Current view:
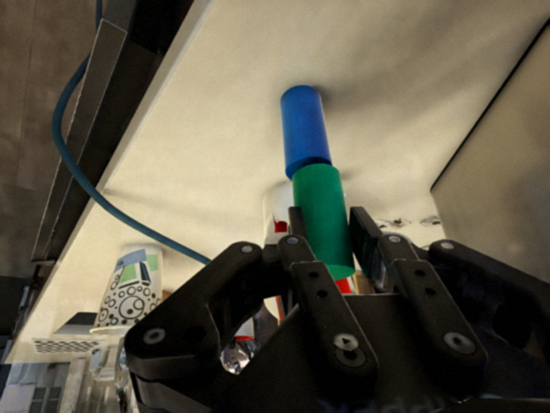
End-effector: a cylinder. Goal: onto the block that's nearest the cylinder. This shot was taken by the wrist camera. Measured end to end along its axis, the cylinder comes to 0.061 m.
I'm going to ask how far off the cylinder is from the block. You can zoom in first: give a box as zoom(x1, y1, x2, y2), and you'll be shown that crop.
zoom(260, 120, 450, 310)
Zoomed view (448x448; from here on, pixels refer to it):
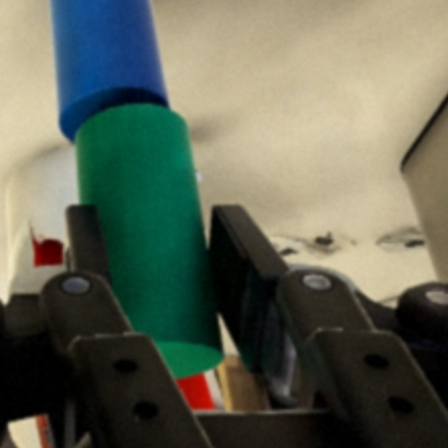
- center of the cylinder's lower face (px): (131, 136)
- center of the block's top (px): (114, 121)
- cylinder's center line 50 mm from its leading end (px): (151, 318)
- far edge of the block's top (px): (118, 150)
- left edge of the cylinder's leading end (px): (74, 143)
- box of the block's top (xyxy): [58, 86, 170, 151]
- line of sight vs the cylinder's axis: 57°
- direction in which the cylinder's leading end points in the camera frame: [-0.03, -0.88, 0.48]
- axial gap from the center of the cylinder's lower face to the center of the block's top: 5 mm
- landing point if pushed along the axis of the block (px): (128, 119)
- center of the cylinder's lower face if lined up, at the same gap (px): (116, 138)
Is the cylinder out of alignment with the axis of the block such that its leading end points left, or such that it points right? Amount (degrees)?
right, 1°
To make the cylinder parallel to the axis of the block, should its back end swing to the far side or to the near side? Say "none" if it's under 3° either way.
none
